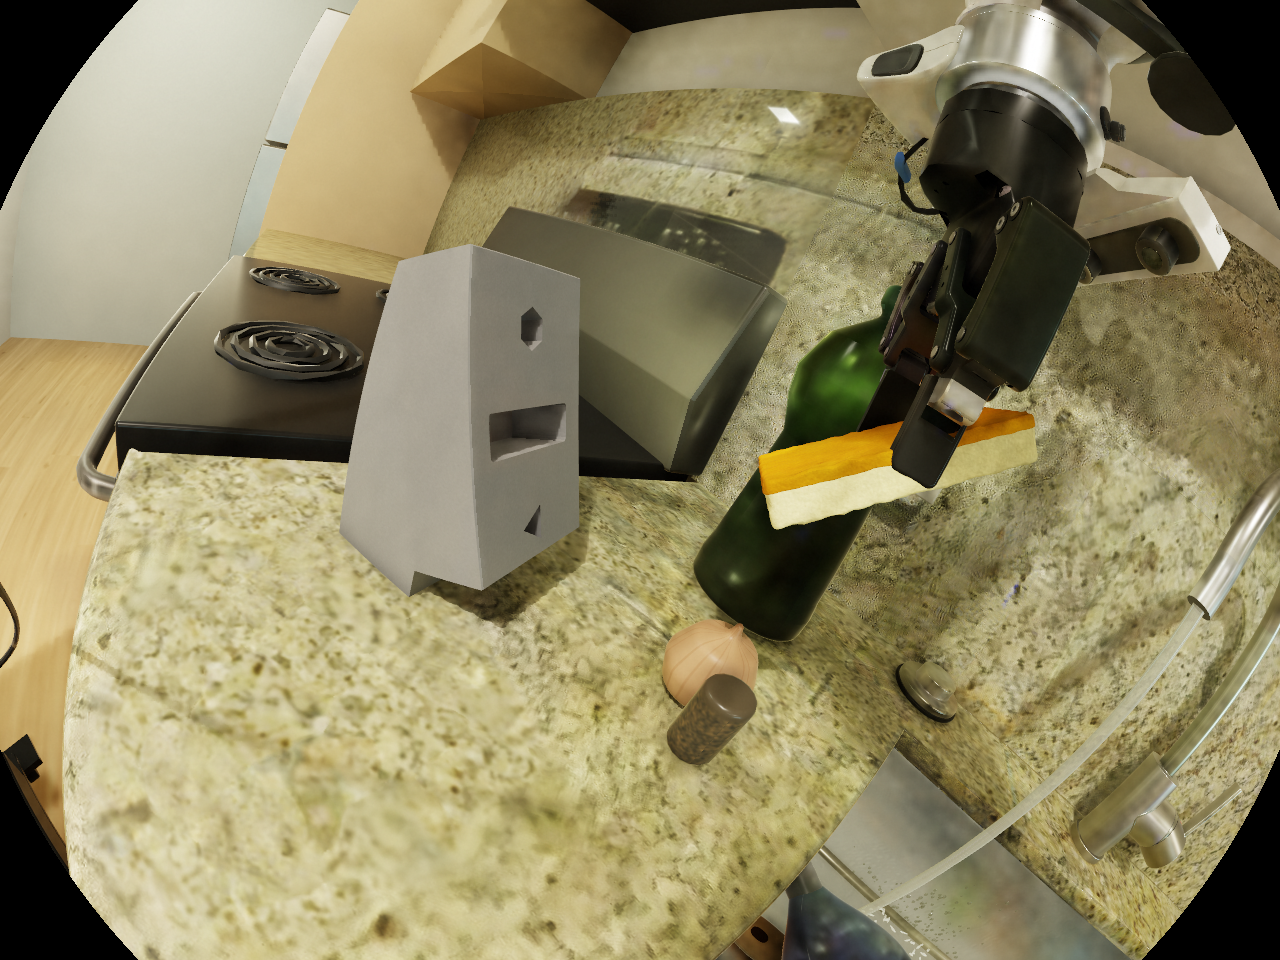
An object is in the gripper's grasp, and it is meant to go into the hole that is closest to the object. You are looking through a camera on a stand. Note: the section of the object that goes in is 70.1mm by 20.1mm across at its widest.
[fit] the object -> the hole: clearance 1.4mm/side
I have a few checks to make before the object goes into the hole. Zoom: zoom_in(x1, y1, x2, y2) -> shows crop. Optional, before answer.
zoom_in(410, 90, 1140, 820)
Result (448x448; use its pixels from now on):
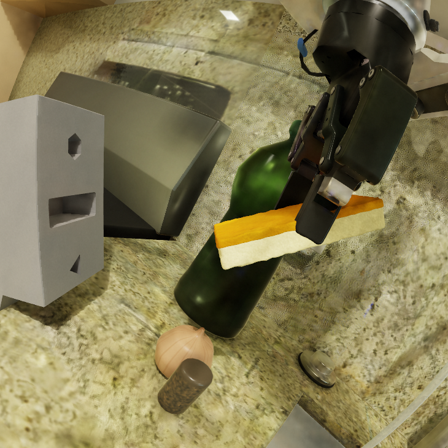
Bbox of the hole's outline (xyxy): [48, 191, 95, 229]

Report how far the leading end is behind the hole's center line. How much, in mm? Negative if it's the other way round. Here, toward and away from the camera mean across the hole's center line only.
-2.2
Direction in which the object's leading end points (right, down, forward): [-0.93, 0.23, 0.27]
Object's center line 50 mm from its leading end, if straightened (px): [285, 251]
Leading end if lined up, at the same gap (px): [219, 219]
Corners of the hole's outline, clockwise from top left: [48, 198], [95, 191], [95, 215], [49, 229]
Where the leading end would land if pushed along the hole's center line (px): [71, 229]
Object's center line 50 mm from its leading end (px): [283, 227]
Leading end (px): [216, 243]

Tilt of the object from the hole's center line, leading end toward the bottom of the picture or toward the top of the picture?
Down
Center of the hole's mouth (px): [75, 208]

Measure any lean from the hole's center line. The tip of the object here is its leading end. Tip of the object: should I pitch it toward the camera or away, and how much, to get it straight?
Away, 3.7°
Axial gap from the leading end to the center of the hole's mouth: 118.8 mm
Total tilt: 19.2°
